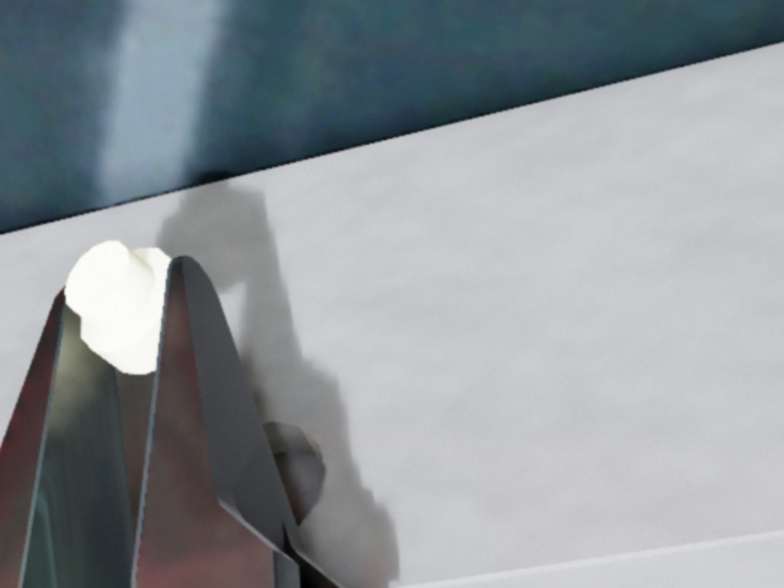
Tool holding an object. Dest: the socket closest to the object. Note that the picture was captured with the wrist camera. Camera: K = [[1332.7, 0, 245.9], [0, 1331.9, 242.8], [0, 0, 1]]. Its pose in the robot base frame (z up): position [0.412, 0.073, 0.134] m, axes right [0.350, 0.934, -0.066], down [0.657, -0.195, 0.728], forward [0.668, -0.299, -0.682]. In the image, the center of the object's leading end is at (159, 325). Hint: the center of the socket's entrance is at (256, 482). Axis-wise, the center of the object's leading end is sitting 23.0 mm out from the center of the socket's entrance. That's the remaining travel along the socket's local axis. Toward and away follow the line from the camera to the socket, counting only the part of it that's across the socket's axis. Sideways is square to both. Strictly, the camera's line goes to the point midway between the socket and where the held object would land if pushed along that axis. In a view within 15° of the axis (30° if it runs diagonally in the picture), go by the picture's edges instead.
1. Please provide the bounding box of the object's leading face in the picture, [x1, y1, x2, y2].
[113, 275, 207, 378]

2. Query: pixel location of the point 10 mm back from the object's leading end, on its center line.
(96, 275)

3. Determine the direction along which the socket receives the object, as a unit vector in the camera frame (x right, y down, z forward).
[0.35, 0.66, 0.67]

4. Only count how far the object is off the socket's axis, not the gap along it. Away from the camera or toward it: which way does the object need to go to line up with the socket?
toward

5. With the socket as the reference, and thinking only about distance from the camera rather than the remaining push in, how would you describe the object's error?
Further from the camera than the target

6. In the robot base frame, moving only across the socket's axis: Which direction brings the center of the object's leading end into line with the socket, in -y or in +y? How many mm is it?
2.3 mm +y

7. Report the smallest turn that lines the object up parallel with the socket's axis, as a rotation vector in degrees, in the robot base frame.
[0, -6, -14]

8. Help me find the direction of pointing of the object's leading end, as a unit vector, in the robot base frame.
[0.97, 0.24, -0.10]

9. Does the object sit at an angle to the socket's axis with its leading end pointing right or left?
right

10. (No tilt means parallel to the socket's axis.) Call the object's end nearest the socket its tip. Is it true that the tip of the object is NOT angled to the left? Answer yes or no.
yes

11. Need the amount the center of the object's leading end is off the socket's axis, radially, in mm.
5.1
